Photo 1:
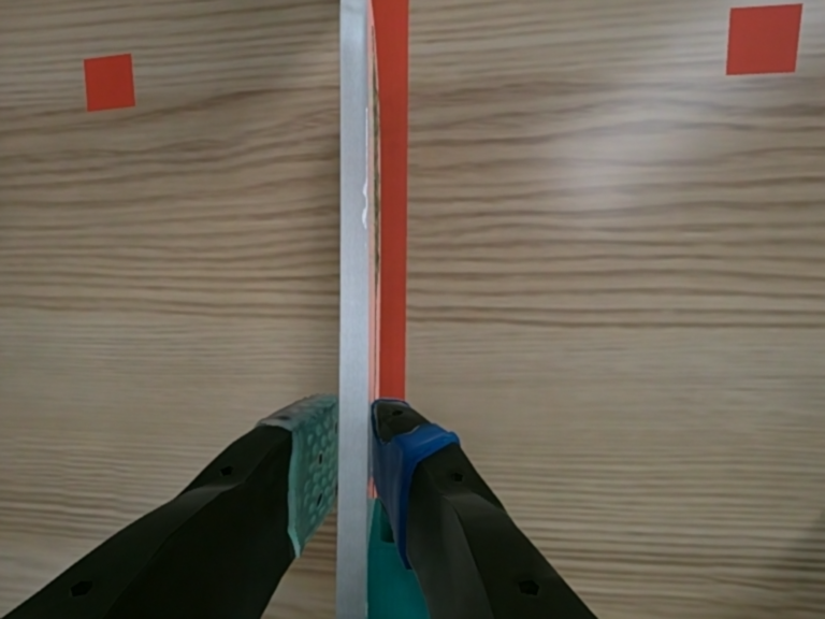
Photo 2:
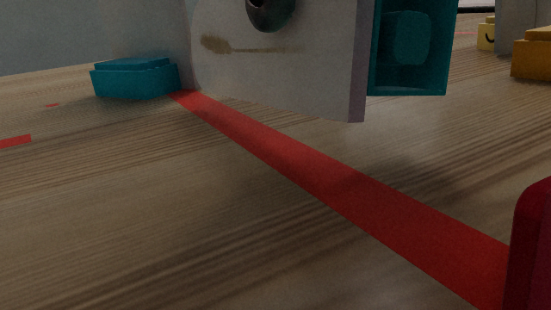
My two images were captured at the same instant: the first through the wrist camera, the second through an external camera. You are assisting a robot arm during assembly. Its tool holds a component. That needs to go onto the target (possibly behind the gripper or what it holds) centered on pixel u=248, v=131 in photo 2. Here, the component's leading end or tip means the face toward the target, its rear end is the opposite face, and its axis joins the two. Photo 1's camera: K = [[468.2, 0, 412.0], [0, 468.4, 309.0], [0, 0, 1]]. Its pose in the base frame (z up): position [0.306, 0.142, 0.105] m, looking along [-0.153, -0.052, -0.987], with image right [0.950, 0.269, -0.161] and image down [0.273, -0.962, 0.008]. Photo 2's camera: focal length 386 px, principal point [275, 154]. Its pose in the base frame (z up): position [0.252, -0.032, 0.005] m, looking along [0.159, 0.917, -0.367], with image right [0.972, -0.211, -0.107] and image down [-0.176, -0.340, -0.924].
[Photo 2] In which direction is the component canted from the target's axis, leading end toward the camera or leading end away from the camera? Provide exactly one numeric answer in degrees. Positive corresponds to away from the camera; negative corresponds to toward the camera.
-7
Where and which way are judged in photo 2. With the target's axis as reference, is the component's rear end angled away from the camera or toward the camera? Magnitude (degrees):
away, 7°
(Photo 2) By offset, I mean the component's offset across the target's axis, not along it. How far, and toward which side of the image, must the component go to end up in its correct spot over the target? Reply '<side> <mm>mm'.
left 1mm
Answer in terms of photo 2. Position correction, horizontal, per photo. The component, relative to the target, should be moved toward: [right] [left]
Left
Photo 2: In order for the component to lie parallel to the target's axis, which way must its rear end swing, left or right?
left
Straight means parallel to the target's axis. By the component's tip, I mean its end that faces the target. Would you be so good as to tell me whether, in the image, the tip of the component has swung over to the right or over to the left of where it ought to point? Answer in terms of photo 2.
It has swung 9° over to the left.
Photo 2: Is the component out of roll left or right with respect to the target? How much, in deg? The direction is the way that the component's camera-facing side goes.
right, 1°
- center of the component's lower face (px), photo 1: [369, 301]
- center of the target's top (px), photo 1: [376, 302]
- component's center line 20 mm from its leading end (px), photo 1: [365, 295]
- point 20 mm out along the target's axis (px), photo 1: [360, 301]
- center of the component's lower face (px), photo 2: [247, 102]
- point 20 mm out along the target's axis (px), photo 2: [242, 87]
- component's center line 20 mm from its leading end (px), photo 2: [248, 55]
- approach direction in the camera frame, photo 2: [0.11, 0.92, 0.37]
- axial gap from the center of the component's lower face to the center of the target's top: 13 mm
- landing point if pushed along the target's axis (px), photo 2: [250, 131]
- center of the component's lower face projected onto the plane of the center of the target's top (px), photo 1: [379, 301]
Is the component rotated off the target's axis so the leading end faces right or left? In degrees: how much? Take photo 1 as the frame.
left, 11°
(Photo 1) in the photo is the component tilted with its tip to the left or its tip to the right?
left
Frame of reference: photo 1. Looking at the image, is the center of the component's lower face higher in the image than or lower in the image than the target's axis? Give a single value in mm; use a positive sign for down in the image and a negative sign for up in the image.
0
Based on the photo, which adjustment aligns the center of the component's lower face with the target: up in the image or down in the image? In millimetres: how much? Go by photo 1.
0 mm
